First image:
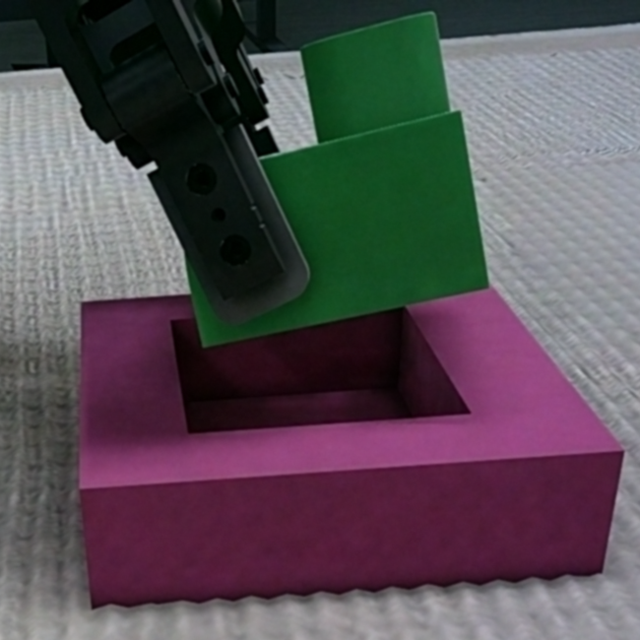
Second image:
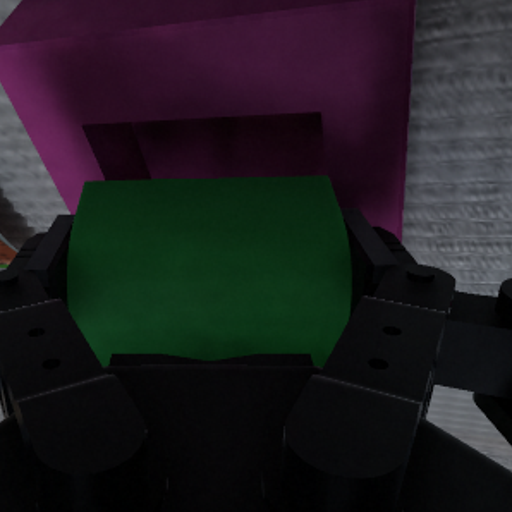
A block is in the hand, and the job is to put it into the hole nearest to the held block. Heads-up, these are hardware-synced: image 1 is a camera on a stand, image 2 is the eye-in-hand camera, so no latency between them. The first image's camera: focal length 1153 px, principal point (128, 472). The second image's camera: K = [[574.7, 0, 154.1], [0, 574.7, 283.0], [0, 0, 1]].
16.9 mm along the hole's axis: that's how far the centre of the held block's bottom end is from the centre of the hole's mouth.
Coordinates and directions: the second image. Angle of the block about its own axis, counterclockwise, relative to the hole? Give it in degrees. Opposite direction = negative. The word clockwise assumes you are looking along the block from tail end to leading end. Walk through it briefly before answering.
Across its leading end, its midline runs from (98, 273) to (314, 271)
Matched to the hole, that would run from (102, 288) to (314, 255)
So it's rolled about 11° clockwise
Final answer: -11
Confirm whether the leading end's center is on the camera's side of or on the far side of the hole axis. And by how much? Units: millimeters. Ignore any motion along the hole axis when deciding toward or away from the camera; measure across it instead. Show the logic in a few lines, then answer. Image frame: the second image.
The second image: leading end at (204, 272), hole at (215, 209)
The first image: leading end at (344, 298), hole at (306, 362)
Let g be the gap along the axis, d the offset away from the second image's camera, and s the offset to the right in the second image
s ≈ 2.7 mm
In the second image it looks 18.2 mm out along the axis: 0.74 g + 0.68 d - 0.01 s = 18.2
In the first image it looks 8.9 mm across the axis (right is positive): 0.97 d + 0.24 s = 8.9
Solving: g = 16.8 mm, d = 8.5 mm
Final answer: 8.5 mm to the far side
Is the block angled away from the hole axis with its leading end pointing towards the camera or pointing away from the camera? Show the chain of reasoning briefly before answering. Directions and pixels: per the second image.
If it were straight, the block would be seen about 54° from end-on
It's seen about 39° from end-on
Its tail end leans 54 - 39 = 15° towards the camera, so its leading end points away from the camera
Final answer: Away
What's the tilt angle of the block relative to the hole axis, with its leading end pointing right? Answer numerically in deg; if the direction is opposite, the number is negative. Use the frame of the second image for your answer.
-12
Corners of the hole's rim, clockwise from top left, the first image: (169, 319), (404, 303), (471, 414), (187, 434)
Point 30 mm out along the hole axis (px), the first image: (308, 248)
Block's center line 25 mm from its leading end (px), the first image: (324, 196)
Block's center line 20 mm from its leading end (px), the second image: (205, 320)
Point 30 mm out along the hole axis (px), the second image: (189, 289)
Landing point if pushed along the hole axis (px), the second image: (218, 230)
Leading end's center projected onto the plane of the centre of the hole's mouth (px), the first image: (342, 361)
